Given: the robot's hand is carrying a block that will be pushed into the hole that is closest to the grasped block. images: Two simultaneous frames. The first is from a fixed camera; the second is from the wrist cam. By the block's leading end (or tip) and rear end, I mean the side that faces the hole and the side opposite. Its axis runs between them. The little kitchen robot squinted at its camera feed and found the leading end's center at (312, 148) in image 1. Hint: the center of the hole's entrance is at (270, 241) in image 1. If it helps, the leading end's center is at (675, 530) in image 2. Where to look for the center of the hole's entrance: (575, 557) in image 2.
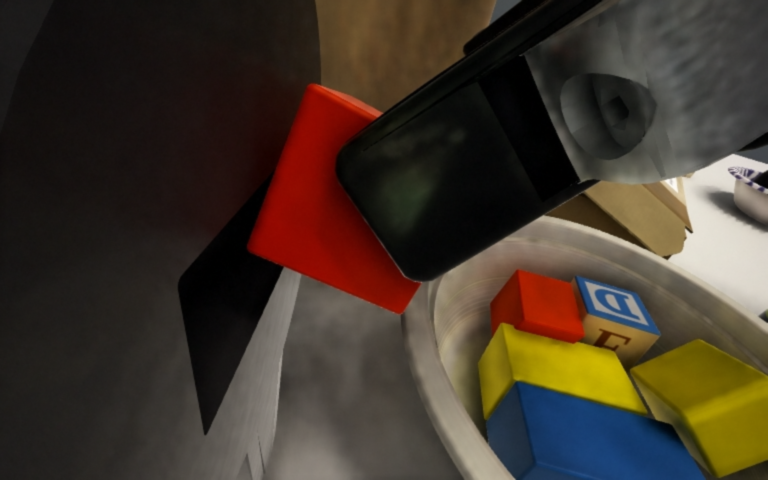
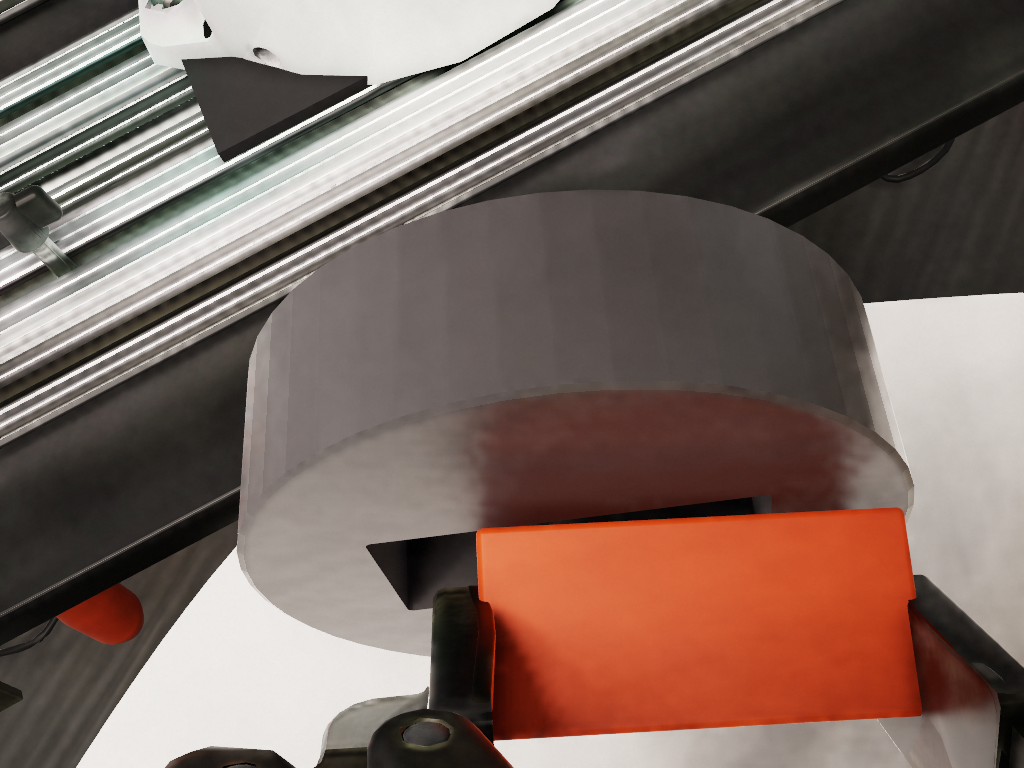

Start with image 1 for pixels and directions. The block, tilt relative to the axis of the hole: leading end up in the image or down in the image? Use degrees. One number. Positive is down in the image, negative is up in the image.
-15
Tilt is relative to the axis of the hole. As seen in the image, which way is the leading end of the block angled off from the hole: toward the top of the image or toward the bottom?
top
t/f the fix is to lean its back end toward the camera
true
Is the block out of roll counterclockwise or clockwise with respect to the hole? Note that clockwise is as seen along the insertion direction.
clockwise
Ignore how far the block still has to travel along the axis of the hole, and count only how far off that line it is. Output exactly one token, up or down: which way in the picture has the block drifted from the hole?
up
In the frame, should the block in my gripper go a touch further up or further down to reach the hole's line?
down
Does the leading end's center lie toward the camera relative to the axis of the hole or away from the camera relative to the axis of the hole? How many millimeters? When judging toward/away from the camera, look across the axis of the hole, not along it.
away, 8 mm
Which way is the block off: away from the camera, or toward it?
away
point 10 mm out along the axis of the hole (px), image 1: (319, 249)
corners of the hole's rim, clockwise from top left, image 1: (307, 131), (301, 229), (204, 438), (176, 281)
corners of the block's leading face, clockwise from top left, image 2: (475, 527), (905, 505), (845, 533), (476, 552)
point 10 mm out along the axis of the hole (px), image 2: (581, 616)
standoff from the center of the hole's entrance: 4 mm
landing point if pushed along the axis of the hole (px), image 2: (672, 505)
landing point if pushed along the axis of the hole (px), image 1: (293, 145)
